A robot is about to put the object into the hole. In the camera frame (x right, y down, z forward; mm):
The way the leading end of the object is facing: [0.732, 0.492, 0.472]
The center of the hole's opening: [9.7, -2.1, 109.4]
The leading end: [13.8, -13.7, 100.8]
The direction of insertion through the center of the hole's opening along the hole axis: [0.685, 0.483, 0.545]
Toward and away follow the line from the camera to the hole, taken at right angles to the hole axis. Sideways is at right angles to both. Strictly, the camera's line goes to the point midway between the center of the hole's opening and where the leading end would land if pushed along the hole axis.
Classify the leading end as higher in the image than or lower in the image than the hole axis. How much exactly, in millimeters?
higher, 13 mm

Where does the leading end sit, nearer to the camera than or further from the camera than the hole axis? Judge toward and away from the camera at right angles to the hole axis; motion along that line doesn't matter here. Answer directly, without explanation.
nearer

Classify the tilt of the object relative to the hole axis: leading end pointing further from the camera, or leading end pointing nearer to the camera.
nearer
